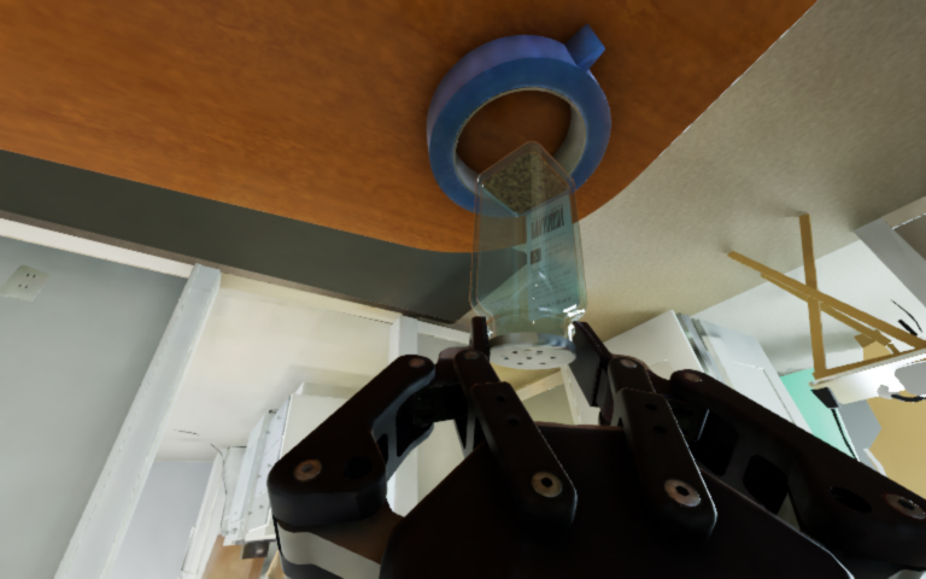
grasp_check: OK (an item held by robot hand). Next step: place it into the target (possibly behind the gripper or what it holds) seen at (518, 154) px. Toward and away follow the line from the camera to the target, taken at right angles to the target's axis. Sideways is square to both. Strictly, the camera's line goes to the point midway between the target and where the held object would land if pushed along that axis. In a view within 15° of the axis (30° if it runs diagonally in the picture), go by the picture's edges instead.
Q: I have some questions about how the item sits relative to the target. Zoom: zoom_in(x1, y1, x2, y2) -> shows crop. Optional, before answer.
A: zoom_in(320, 50, 800, 530)
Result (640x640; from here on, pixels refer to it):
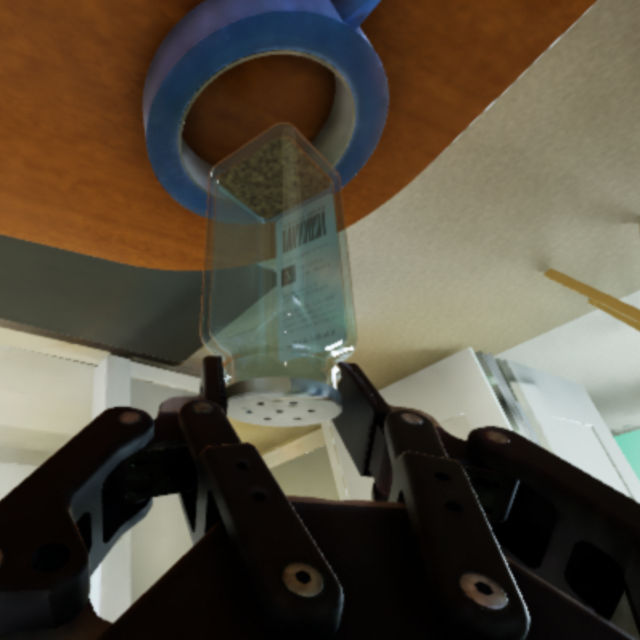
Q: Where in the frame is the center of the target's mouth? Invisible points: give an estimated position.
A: (265,139)
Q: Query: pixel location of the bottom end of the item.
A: (273,172)
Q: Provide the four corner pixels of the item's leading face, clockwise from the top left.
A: (205,169), (285,114), (342,175), (264,216)
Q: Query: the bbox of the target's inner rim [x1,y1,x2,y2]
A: [181, 54, 352, 203]
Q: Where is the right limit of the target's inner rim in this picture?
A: (352,108)
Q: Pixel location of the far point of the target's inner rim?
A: (282,199)
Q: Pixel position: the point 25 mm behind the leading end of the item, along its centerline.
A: (274,218)
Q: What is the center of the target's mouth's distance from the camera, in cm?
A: 23.0 cm
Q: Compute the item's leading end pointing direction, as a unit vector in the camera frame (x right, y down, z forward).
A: [0.06, -0.89, 0.45]
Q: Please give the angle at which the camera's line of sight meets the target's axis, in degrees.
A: 37°
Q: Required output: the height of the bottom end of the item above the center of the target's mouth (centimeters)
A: 2.16 cm
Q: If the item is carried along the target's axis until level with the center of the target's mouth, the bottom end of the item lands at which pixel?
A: (265,141)
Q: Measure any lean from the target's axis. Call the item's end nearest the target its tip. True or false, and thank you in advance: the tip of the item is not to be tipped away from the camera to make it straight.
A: False
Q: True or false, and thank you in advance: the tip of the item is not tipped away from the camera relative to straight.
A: True
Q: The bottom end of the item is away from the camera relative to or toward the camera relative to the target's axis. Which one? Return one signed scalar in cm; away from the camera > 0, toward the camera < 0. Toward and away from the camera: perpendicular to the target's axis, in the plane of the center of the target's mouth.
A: +0.06
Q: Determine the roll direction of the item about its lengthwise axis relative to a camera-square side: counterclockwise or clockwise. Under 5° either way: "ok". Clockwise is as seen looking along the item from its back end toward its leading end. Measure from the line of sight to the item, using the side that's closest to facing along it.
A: counterclockwise
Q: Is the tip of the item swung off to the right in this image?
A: Yes.
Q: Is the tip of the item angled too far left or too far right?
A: Too far right
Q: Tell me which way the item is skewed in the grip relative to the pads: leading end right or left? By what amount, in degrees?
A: right, 1°
